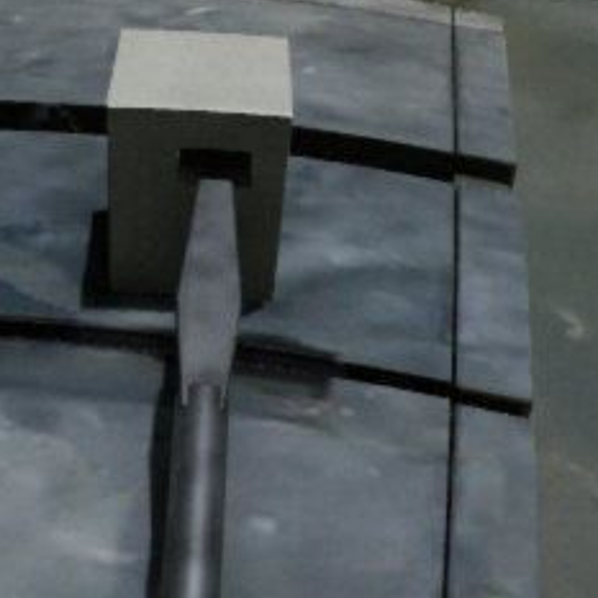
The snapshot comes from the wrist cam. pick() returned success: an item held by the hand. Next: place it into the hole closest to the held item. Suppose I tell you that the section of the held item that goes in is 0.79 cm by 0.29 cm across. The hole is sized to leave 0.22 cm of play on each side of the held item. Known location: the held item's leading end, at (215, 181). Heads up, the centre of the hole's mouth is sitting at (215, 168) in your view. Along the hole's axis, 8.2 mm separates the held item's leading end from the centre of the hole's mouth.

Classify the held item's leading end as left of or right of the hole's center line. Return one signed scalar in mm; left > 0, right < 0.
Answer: -0.1
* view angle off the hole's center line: 29°
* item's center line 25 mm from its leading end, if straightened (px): (211, 266)

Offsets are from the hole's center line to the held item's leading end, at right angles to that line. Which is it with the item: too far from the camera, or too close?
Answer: Too close to the camera, 2.2 mm.

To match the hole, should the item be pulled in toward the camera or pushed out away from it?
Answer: Pushed out
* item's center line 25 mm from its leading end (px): (209, 283)
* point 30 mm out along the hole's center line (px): (211, 266)
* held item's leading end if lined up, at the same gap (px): (214, 192)

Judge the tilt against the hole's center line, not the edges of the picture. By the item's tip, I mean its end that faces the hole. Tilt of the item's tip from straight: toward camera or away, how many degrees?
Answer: Toward, 7°
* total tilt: 7°
